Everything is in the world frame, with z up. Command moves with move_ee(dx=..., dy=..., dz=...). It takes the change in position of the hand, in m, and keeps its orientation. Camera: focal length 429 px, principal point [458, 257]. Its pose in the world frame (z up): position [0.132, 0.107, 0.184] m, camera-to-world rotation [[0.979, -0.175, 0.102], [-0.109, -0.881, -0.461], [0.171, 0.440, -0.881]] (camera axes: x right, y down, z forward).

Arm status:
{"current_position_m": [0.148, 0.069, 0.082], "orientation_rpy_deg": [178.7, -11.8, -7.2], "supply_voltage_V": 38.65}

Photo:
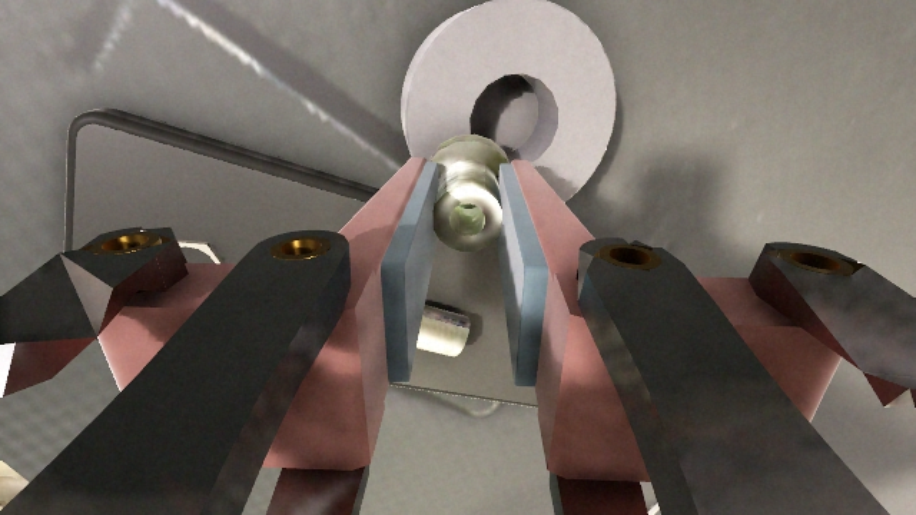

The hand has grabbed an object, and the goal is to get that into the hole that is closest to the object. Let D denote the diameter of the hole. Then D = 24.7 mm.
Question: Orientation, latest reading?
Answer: [178.7, -11.8, -7.2]
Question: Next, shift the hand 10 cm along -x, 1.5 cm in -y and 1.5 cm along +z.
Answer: move_ee(dx=-0.100, dy=-0.015, dz=0.015)
